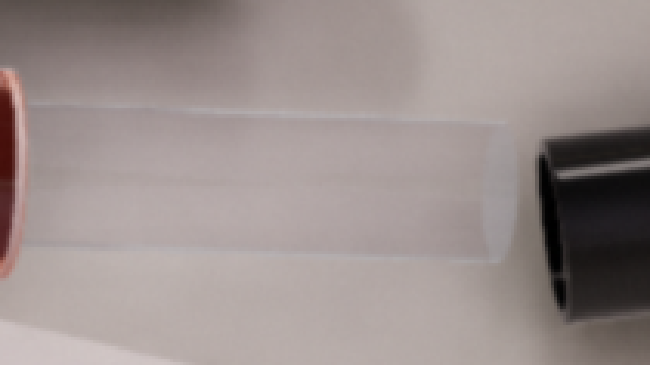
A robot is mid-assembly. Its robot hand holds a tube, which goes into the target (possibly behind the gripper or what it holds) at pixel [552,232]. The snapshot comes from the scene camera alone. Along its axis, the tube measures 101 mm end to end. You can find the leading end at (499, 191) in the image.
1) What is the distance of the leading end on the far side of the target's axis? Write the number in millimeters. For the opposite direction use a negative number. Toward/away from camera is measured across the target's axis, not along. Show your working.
Leading end at (499, 191), target at (552, 232)
Gap along the axis ≈ 3.6 mm
Pushed straight in, it lands at (549, 185)
Its miss has a component of 2.7 px to the near side
Scale that way ≈ 1.49 px/mm
Offset = 2.7 / 1.49 = 1.8 mm
Answer: -1.8
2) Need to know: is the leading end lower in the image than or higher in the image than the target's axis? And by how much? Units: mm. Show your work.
Leading end at (499, 191), target at (552, 232)
Gap along the axis ≈ 3.6 mm
Pushed straight in, it lands at (549, 185)
Its miss has a component of 46.9 px toward the top of the picture
Scale that way ≈ 13.83 px/mm
Offset = 46.9 / 13.83 = 3.4 mm
Answer: higher, 3.4 mm
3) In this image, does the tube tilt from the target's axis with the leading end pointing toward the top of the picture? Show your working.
Leading end at (499, 191)
30 mm back along its center line: (90, 177)
If it were straight, that would be at (86, 246)
The difference has a component of 67.9 px toward the top of the picture
At about 14.03 px/mm, that's 67.9 / 14.03 = 4.8 mm
Its rear end leans asin(4.8 / 30) = 9° that way, so its leading end points toward the bottom of the picture
Answer: no
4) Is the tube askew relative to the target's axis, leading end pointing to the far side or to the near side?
far side
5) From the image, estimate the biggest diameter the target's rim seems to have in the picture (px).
161 px
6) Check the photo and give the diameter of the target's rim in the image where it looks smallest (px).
17 px
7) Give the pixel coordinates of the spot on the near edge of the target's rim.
(561, 231)
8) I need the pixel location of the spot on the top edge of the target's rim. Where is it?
(541, 151)
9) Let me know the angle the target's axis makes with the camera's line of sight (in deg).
84°
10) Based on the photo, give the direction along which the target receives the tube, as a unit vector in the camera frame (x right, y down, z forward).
[0.99, -0.13, 0.10]
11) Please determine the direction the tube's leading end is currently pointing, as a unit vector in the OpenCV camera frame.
[0.97, 0.04, 0.25]
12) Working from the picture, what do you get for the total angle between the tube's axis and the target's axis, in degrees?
13°
